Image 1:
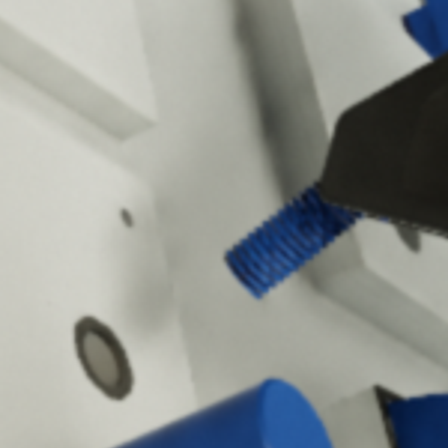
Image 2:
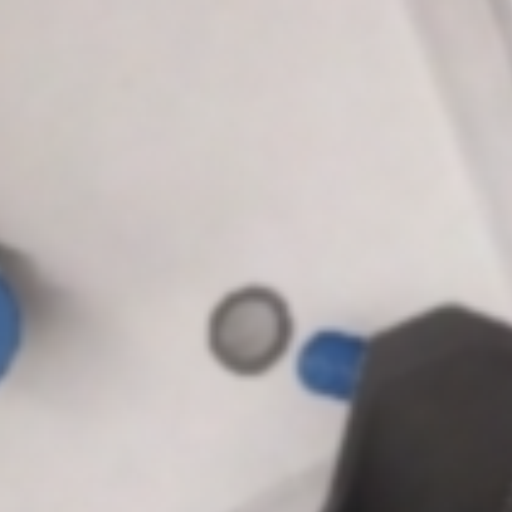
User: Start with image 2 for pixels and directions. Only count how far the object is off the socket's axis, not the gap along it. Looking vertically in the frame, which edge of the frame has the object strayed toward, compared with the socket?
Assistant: The top edge
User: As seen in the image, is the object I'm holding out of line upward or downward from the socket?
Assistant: upward
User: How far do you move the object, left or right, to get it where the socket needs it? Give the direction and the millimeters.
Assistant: 2 mm left
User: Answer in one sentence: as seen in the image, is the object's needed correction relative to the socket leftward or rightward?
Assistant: Its needed correction is leftward.
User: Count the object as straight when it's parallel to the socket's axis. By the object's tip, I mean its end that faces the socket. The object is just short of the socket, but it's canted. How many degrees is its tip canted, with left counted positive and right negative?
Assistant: +17°
